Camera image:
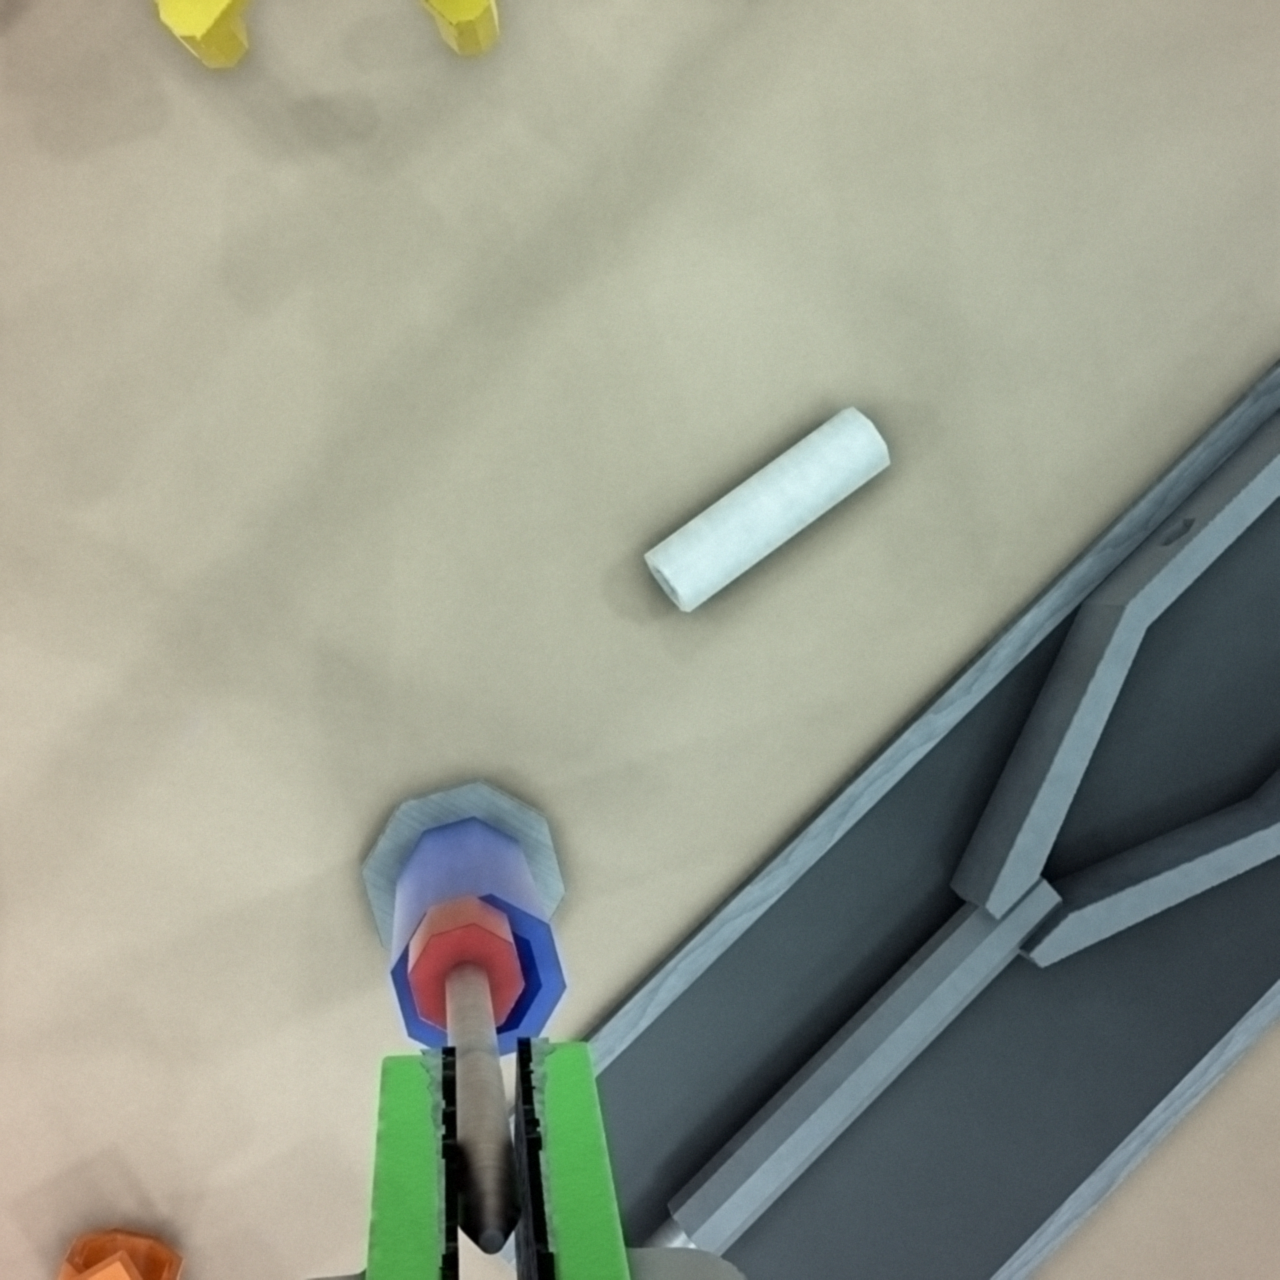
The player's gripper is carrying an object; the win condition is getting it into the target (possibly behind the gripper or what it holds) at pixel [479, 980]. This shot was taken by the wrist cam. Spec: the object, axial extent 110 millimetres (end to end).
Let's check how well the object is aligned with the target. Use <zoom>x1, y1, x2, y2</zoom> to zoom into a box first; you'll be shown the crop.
<zoom>260, 760, 600, 1100</zoom>
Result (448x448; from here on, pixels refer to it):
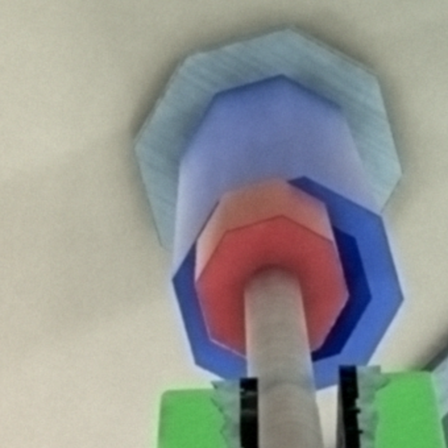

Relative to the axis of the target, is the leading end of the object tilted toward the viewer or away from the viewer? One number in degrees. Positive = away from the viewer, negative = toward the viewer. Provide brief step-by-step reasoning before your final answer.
Leading end at [268, 246]
50 mm back along its center line: [279, 368]
If it were straight, that would be at [283, 374]
The difference has a component of 6.5 px toward the viewer
At about 8.9 px/mm, that's 6.5 / 8.9 = 0.7 mm
Its tail end leans asin(0.7 / 50) = 1° that way, so its leading end points away from the viewer
Final answer: +1

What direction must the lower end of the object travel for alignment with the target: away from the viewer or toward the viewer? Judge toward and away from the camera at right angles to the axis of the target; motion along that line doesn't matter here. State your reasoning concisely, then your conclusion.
Leading end at [268, 246], target at [289, 290]
Gap along the axis ≈ 0.3 mm
Pushed straight in, it lands at [268, 246]
Its miss has a component of 47.7 px toward the viewer
Scale that way ≈ 7.07 px/mm
Offset = 47.7 / 7.07 = 6.7 mm
Final answer: Away
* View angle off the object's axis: 15°
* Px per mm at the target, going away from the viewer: 7.1
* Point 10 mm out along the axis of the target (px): [292, 313]
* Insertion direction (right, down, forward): [-0.17, -0.05, 0.98]
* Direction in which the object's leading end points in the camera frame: [-0.16, -0.04, 0.99]
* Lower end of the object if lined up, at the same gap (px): [289, 291]
